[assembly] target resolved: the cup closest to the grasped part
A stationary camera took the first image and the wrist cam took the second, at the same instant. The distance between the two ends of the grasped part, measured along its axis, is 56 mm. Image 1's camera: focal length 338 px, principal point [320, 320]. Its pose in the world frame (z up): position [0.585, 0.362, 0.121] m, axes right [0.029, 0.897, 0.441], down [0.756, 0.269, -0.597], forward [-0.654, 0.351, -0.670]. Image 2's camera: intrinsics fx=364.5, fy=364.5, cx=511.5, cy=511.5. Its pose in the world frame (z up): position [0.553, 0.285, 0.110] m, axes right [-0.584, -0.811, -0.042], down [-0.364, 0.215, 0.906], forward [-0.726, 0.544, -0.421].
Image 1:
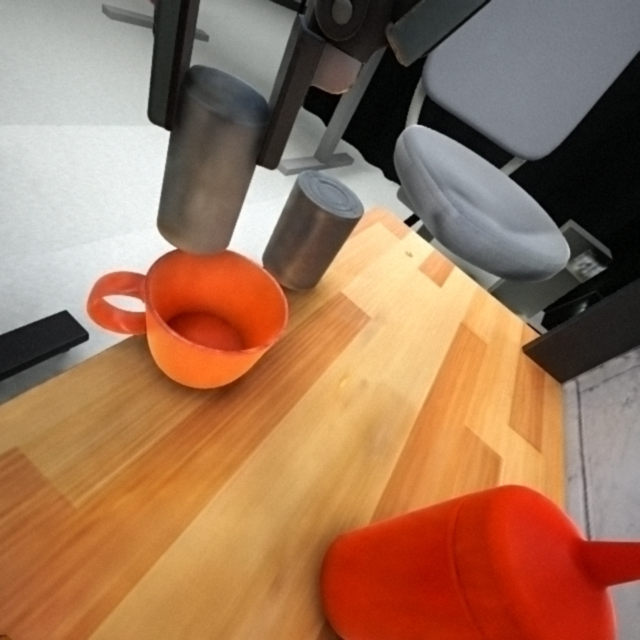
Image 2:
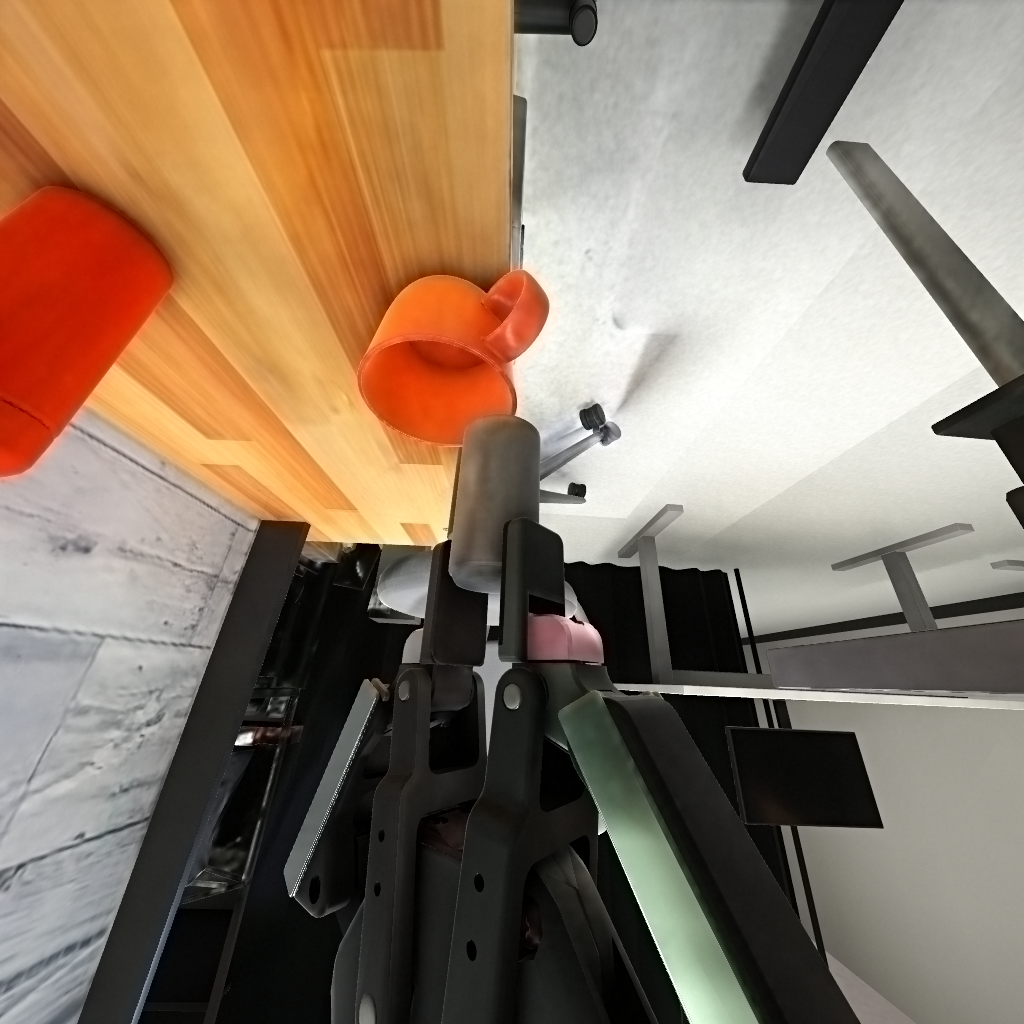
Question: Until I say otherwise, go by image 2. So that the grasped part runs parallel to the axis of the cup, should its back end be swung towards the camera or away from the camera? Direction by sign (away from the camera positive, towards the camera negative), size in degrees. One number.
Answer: 0.0
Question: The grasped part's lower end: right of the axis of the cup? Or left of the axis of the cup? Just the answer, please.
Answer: Right
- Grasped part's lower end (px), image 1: [194, 231]
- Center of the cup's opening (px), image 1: [223, 294]
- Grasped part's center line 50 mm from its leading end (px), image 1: [226, 104]
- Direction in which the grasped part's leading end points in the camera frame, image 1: [-0.44, 0.60, 0.67]
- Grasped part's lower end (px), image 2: [502, 438]
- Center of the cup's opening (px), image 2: [439, 402]
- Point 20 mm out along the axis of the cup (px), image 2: [432, 446]
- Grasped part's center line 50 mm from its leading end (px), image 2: [493, 569]
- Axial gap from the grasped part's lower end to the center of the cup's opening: 12.3 mm
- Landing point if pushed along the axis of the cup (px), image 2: [504, 411]
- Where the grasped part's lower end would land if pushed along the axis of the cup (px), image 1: [189, 253]
